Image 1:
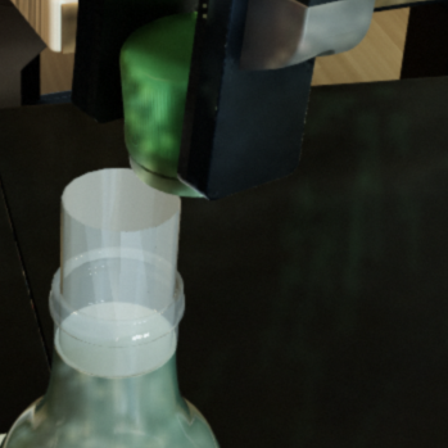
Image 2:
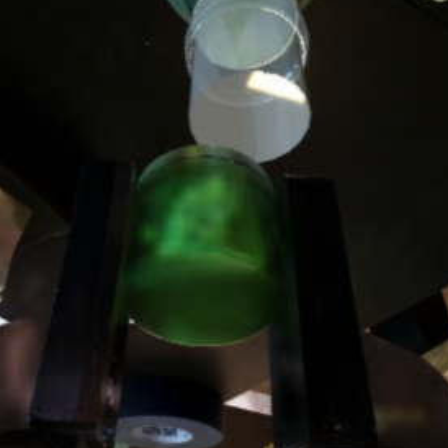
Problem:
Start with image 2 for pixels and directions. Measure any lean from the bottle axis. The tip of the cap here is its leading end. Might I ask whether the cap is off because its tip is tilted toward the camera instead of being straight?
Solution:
No
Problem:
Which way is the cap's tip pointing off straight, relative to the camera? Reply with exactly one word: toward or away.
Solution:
away
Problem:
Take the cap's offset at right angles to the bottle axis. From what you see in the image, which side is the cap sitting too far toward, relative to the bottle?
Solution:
The left
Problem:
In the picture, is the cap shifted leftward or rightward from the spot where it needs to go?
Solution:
It's shifted leftward.
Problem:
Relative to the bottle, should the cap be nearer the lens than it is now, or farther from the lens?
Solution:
Nearer
